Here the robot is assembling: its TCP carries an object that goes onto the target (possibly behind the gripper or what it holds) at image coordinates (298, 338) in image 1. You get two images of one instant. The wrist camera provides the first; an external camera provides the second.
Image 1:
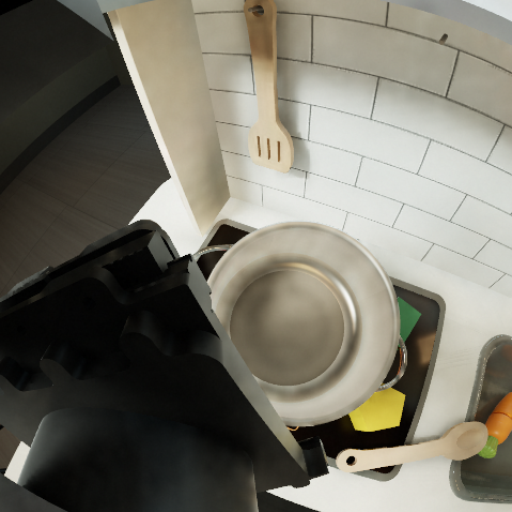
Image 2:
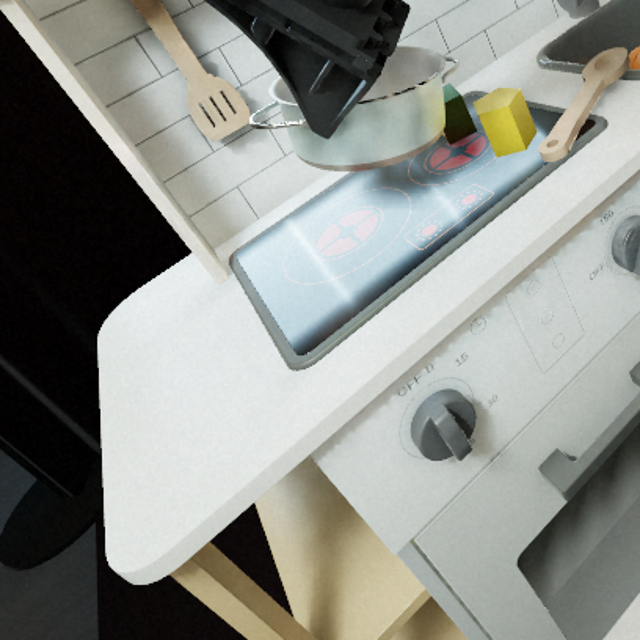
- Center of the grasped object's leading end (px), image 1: (289, 327)
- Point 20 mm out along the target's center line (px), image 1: (300, 333)
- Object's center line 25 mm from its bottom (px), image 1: (297, 324)
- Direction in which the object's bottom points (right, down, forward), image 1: [-0.04, 0.37, 0.93]
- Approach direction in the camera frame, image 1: [0.12, 0.56, 0.82]
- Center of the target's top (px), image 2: (407, 191)
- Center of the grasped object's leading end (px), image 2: (372, 140)
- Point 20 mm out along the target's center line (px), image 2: (396, 171)
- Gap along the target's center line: 57 mm
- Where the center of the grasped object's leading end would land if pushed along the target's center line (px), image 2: (405, 200)
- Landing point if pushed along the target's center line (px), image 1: (286, 345)
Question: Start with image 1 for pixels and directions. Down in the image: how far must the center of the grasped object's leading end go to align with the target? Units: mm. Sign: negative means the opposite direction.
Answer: -5
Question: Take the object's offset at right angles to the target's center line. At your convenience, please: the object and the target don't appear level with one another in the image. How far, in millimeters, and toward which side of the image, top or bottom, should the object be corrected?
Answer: Toward the top, 5 mm
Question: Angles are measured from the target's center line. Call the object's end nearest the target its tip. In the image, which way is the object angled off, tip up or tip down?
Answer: Tip up
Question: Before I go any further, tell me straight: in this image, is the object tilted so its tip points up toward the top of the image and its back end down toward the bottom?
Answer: Yes
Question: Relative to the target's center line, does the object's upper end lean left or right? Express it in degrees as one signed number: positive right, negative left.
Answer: 9
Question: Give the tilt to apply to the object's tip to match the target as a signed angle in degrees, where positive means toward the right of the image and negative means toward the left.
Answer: +9°
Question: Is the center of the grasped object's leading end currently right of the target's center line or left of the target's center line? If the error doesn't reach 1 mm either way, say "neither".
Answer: Left
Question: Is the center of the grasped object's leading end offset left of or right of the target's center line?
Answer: Left
